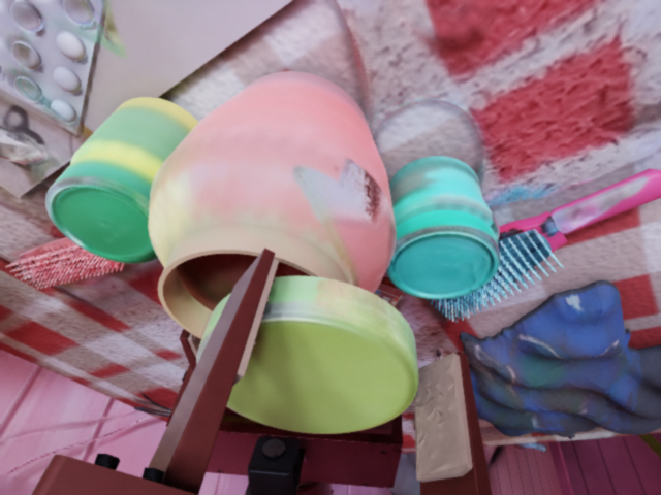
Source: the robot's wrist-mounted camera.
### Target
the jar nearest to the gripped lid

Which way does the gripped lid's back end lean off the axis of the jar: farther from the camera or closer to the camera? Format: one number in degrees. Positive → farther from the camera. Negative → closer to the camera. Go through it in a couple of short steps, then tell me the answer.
If it were straight, the gripped lid would be seen about 62° from end-on
It's seen about 56° from end-on
Its back end leans 62 - 56 = 6° closer to the camera, so its leading end points farther from the camera
So: -6
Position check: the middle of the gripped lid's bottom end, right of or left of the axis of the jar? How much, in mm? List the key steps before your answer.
Leading end at (311, 349), jar at (253, 313)
Gap along the axis ≈ 10.0 mm
Pushed straight on, it lands at (313, 328)
Its miss has a component of 62.1 px right
Scale that way ≈ 2.39 px/mm
Offset = 62.1 / 2.39 = 26.0 mm
So: 26.0 mm right
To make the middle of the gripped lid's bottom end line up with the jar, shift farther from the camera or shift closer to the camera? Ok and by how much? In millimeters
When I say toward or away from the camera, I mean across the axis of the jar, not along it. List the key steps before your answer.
Leading end at (311, 349), jar at (253, 313)
Gap along the axis ≈ 10.0 mm
Pushed straight on, it lands at (313, 328)
Its miss has a component of 3.6 px farther from the camera
Scale that way ≈ 1.26 px/mm
Offset = 3.6 / 1.26 = 2.9 mm
So: 2.9 mm closer
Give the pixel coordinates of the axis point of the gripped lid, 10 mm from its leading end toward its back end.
(308, 370)
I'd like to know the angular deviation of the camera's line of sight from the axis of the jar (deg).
59
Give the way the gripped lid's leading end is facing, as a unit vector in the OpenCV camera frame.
[0.08, -0.65, 0.76]
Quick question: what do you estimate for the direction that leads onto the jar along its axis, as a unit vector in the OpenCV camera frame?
[0.09, -0.73, 0.68]
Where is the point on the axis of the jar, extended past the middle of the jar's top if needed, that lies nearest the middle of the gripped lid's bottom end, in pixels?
(247, 334)
